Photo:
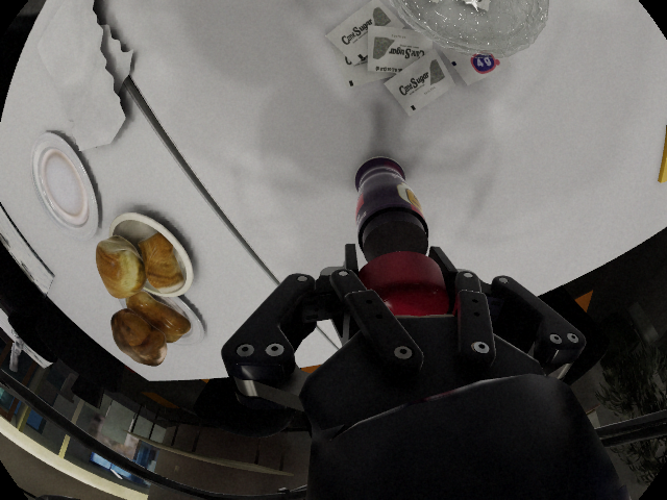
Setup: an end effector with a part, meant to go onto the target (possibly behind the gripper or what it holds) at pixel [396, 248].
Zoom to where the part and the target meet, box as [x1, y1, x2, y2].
[340, 180, 490, 330]
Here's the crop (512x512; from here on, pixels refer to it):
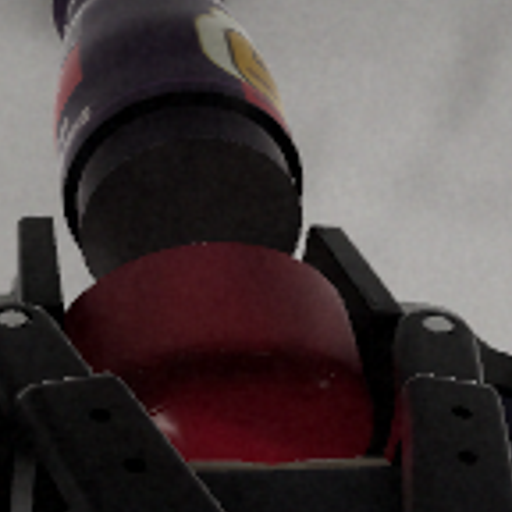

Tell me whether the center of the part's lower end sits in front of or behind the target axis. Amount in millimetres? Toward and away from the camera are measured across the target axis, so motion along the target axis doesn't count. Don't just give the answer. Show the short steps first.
Leading end at (199,357), target at (192,234)
Gap along the axis ≈ 28.0 mm
Pushed straight on, it lands at (180,250)
Its miss has a component of 13.8 px away from the viewer
Scale that way ≈ 4.18 px/mm
Offset = 13.8 / 4.18 = 3.3 mm
=> 3.3 mm behind

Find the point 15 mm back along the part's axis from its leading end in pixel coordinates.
(211,429)

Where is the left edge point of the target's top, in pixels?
(81,256)

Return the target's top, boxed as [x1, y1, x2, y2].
[80, 138, 301, 317]

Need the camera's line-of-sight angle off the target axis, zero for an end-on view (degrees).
39
